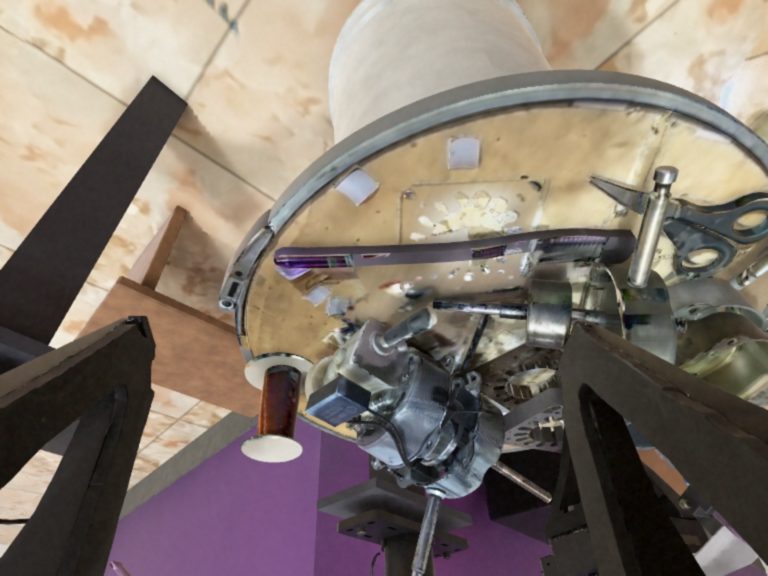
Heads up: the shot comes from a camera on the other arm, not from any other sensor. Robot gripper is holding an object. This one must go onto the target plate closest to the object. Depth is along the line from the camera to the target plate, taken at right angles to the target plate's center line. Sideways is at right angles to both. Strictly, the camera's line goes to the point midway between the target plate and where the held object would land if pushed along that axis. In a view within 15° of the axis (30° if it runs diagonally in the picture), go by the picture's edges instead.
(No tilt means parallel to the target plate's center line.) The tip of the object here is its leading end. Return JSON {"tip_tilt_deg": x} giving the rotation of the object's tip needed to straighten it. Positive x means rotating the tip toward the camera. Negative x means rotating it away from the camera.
{"tip_tilt_deg": -5}
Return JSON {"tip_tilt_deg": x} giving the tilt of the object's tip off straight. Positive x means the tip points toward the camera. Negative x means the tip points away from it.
{"tip_tilt_deg": 5}
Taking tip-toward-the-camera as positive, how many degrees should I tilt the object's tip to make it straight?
-5 degrees
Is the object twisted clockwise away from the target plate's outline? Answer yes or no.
No
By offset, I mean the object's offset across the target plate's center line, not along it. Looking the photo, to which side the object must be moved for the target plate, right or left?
Left
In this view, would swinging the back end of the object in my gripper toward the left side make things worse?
Yes
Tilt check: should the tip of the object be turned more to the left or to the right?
left
